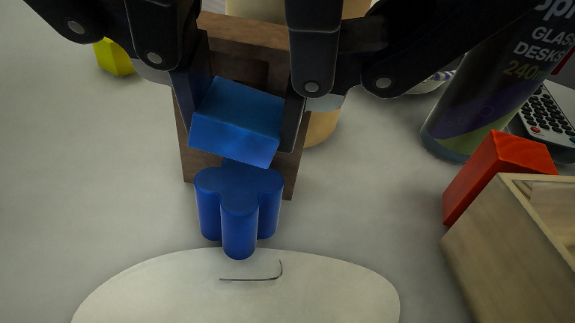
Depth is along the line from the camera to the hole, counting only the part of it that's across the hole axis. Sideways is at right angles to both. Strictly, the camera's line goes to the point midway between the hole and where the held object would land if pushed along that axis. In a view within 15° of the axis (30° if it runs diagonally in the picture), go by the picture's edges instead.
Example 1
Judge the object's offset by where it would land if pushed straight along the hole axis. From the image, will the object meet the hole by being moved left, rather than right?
Yes
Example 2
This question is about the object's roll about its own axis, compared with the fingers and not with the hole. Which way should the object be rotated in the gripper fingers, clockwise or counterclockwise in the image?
Counterclockwise
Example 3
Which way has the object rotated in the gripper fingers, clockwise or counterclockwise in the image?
Clockwise
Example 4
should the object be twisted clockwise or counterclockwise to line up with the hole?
counterclockwise
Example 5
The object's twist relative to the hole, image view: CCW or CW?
CW
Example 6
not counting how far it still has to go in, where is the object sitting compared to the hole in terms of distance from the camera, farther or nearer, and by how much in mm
farther, 1.7 mm
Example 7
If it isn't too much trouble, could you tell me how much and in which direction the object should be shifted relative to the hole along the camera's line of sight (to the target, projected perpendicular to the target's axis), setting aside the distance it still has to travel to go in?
1.7 mm toward the camera
